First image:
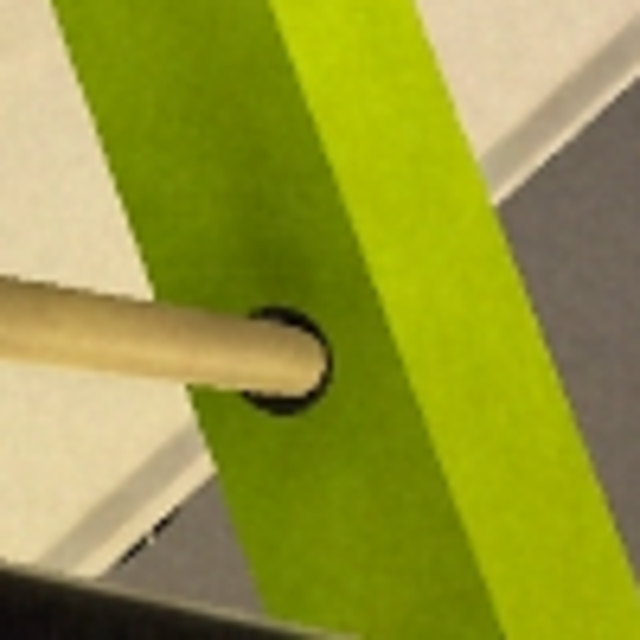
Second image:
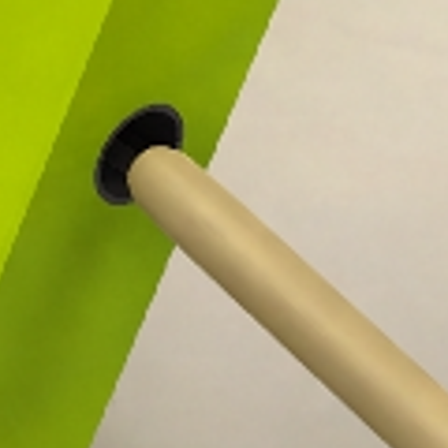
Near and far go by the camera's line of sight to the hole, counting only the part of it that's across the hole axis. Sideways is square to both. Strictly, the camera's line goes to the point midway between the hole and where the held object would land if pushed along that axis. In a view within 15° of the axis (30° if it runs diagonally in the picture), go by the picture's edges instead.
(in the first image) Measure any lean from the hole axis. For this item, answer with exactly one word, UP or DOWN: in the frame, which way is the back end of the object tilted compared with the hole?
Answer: UP
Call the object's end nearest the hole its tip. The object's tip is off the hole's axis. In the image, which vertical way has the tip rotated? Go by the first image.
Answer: Down
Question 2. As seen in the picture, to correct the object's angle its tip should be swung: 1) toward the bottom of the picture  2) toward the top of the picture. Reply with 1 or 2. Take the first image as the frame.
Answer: 2
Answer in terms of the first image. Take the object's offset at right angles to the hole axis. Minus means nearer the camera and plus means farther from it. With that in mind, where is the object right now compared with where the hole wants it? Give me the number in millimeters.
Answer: -2.4 mm
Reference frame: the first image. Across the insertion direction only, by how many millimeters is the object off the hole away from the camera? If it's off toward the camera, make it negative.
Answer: -2.4 mm
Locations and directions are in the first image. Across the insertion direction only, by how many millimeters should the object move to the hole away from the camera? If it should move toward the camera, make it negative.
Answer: +2.4 mm
